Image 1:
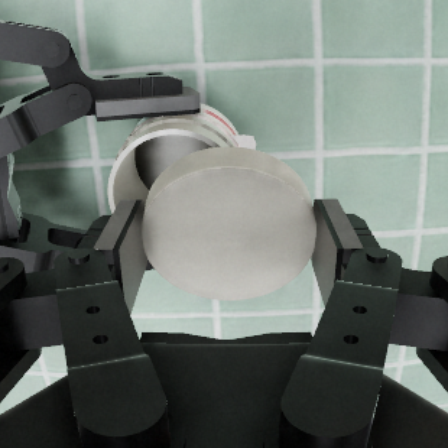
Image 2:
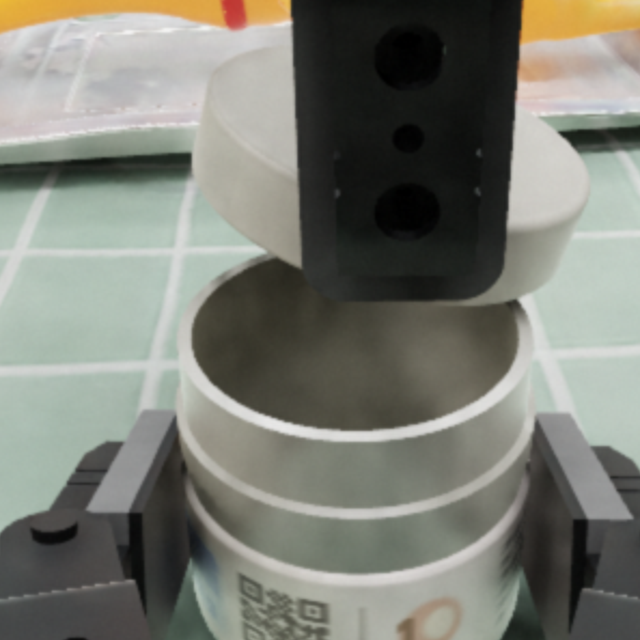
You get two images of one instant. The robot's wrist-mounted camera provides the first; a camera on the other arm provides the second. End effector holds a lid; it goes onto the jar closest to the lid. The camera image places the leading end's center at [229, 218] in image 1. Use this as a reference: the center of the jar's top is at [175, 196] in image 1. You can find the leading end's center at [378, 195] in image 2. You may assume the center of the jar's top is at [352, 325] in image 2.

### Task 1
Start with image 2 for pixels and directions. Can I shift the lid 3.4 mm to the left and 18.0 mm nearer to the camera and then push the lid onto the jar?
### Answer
Not yet. Tilt the lid's tail end 15° to the left, pivoting on its leading end. Then make that move, and push it straight on.
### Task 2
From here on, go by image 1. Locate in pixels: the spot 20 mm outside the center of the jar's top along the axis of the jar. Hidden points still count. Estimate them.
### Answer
[168, 220]
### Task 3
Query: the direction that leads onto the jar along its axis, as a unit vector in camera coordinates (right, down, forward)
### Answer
[0.01, -0.31, 0.95]
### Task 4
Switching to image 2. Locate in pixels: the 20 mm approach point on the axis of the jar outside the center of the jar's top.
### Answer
[351, 187]
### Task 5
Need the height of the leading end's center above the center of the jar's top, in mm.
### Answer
9.8 mm
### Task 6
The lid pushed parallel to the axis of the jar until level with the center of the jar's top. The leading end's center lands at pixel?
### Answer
[377, 256]
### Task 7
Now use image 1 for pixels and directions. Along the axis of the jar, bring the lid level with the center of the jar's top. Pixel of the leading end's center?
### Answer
[229, 206]
